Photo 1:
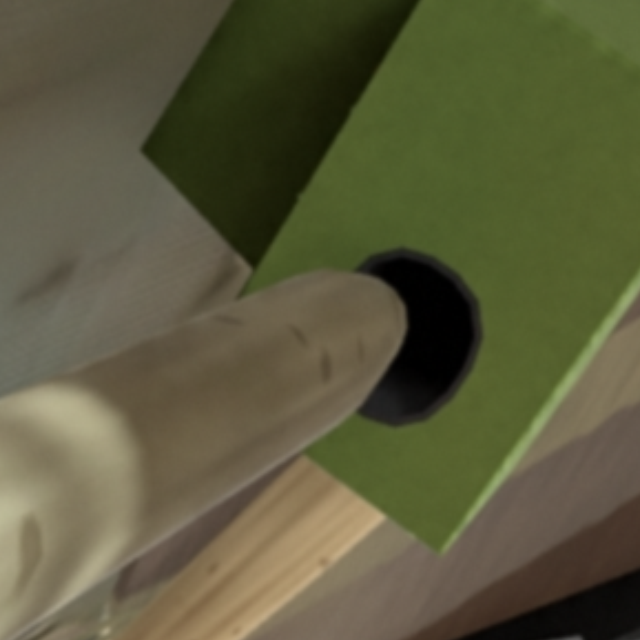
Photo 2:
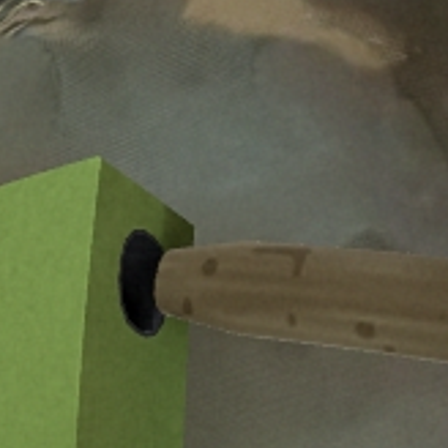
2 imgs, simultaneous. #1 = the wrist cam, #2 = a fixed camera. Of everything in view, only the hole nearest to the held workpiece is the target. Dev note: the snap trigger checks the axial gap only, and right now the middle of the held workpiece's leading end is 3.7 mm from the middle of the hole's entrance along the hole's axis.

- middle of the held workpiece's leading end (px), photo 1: (354, 330)
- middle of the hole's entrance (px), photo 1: (398, 338)
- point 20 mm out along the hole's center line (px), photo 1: (348, 381)
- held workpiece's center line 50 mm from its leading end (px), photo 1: (242, 392)
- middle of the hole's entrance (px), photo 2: (145, 282)
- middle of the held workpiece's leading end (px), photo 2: (170, 282)
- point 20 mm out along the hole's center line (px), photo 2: (223, 273)
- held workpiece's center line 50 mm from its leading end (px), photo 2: (380, 299)
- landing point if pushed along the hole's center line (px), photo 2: (157, 284)
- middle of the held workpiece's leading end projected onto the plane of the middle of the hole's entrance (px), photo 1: (363, 323)

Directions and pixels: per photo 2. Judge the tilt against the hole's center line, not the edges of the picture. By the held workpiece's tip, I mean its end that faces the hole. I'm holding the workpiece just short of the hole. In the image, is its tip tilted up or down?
Up

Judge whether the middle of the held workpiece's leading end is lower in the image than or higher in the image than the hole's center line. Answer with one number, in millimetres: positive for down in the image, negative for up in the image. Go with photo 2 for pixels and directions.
0.7

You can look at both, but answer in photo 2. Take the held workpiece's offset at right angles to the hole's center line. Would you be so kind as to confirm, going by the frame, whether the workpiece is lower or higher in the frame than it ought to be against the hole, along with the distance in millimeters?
Lower, 0.7 mm

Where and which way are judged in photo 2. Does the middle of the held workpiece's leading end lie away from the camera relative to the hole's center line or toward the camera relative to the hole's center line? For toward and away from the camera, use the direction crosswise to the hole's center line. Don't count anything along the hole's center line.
away

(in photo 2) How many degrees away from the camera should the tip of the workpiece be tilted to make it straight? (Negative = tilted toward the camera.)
-3°

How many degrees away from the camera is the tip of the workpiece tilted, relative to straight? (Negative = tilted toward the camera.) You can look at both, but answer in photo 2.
3°
